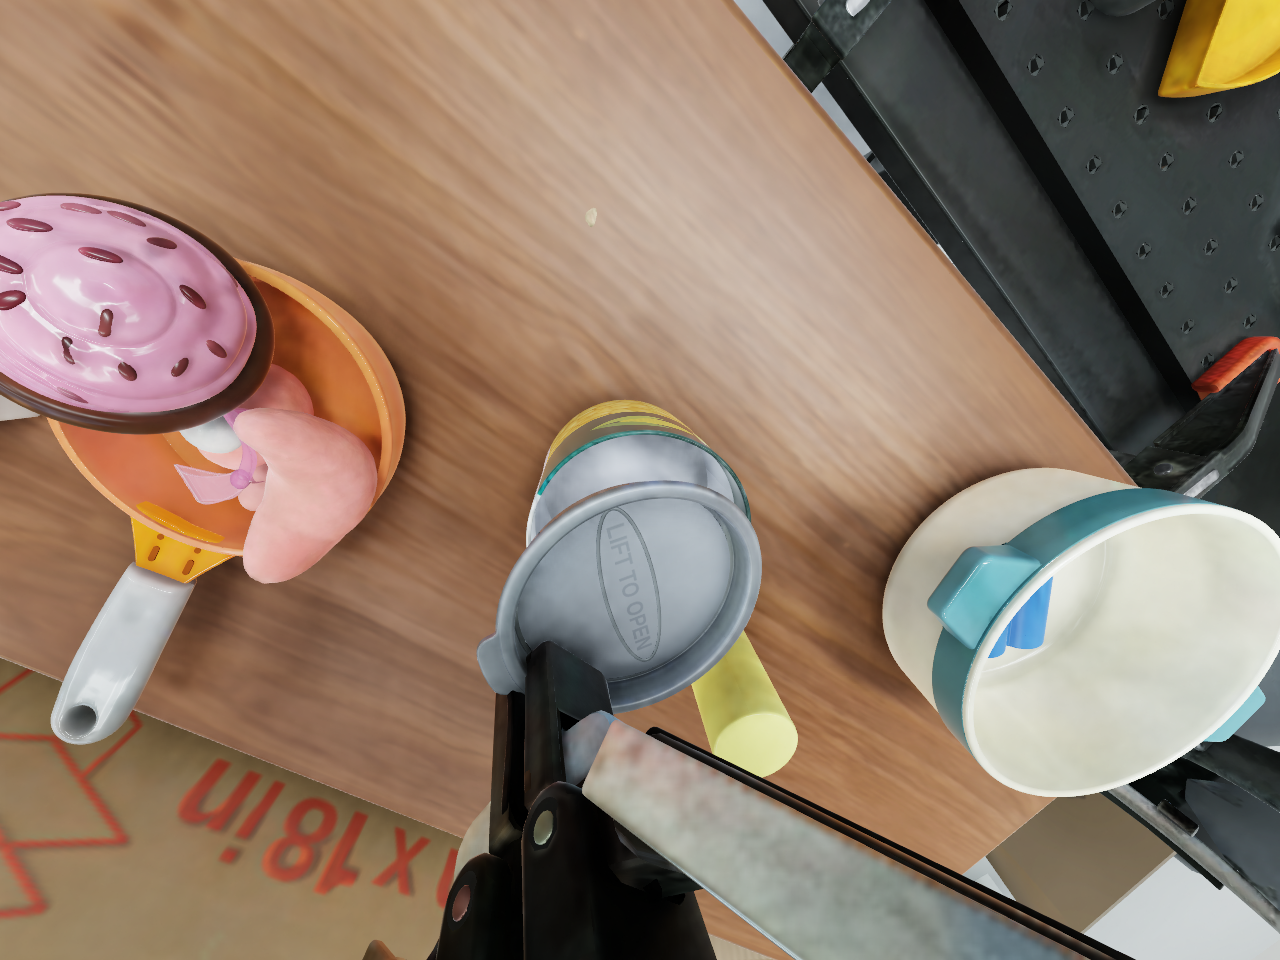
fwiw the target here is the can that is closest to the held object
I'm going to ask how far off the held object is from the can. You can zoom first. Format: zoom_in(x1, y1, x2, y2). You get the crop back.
zoom_in(440, 340, 870, 770)
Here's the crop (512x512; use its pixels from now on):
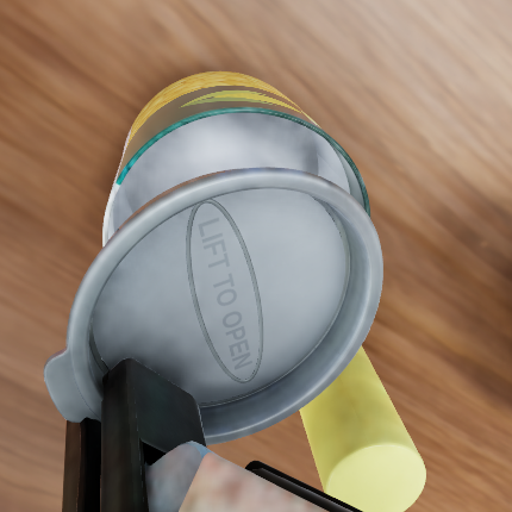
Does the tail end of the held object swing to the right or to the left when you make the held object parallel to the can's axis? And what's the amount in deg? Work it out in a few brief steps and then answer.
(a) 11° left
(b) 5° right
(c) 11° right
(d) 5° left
Leading end at (226, 295)
10 mm back along its center line: (242, 325)
If it were straight, that would be at (231, 323)
The difference has a component of 9.7 px to the right
At about 5.08 px/mm, that's 9.7 / 5.08 = 1.9 mm
Its tail end leans asin(1.9 / 10) = 11° that way, so its leading end points to the left
Answer: a
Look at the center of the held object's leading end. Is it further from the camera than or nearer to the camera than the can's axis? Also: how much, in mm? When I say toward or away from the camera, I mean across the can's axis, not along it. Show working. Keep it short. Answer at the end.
Leading end at (226, 295), can at (240, 238)
Gap along the axis ≈ 16.4 mm
Pushed straight on, it lands at (220, 259)
Its miss has a component of 15.8 px further from the camera
Scale that way ≈ 3.72 px/mm
Offset = 15.8 / 3.72 = 4.2 mm
Answer: further, 4.2 mm
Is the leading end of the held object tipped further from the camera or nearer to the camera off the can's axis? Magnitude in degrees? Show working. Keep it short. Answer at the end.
Leading end at (226, 295)
10 mm back along its center line: (242, 325)
If it were straight, that would be at (231, 323)
The difference has a component of 5.5 px further from the camera
At about 4.32 px/mm, that's 5.5 / 4.32 = 1.3 mm
Its tail end leans asin(1.3 / 10) = 7° that way, so its leading end points nearer to the camera
Answer: nearer, 7°
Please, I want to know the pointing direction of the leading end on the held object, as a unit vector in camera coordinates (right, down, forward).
[-0.32, -0.38, 0.87]
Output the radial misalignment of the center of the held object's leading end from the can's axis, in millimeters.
7.2 mm
